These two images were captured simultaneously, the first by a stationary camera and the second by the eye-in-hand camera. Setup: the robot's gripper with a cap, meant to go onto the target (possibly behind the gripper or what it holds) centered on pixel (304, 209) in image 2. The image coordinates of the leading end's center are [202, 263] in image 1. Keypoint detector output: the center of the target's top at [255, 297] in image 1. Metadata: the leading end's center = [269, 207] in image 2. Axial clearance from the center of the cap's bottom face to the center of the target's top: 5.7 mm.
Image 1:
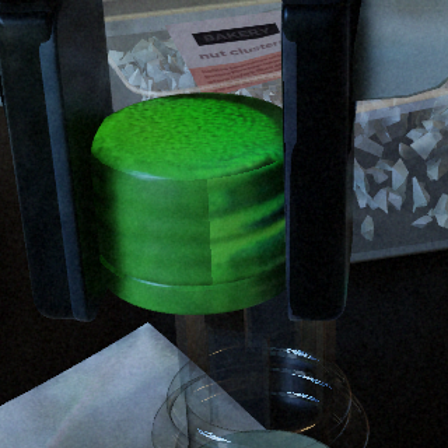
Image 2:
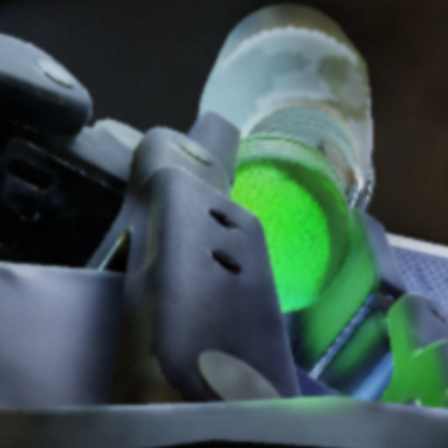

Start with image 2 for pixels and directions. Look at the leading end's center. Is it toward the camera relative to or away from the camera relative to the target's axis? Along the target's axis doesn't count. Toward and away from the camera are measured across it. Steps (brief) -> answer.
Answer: Image 2: leading end at [269, 207], target at [304, 209]
Image 1: leading end at [202, 263], target at [255, 297]
Let g be the gap along the axis, d the offset away from image 2's camera, and s the offset to the right in image 2
s ≈ -5.9 mm
In image 2 it looks -1.1 mm out along the axis: 0.3 g + 0.95 d + 0.06 s = -1.1
In image 1 it looks 4.4 mm out along the axis: 0.86 g - 0.43 d + 0.27 s = 4.4
Solving: g = 5.7 mm, d = -2.6 mm
Answer: toward
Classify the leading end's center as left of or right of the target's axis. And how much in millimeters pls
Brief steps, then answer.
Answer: Leading end at [269, 207], target at [304, 209]
Gap along the axis ≈ 5.7 mm
Pushed straight on, it lands at [269, 197]
Its miss has a component of 33.8 px left
Scale that way ≈ 5.7 px/mm
Offset = 33.8 / 5.7 = 5.9 mm
Answer: left, 5.9 mm
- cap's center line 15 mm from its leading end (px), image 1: [196, 150]
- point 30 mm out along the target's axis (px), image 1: [247, 68]
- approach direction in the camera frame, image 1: [0.06, 0.81, 0.58]
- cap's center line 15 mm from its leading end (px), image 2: [270, 235]
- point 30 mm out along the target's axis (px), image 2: [311, 270]
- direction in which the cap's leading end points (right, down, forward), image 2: [-0.13, -0.17, 0.98]
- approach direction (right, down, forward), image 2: [-0.12, -0.18, 0.98]
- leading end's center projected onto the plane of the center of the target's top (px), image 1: [204, 302]
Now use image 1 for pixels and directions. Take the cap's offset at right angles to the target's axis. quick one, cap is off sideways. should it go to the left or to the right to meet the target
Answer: to the right
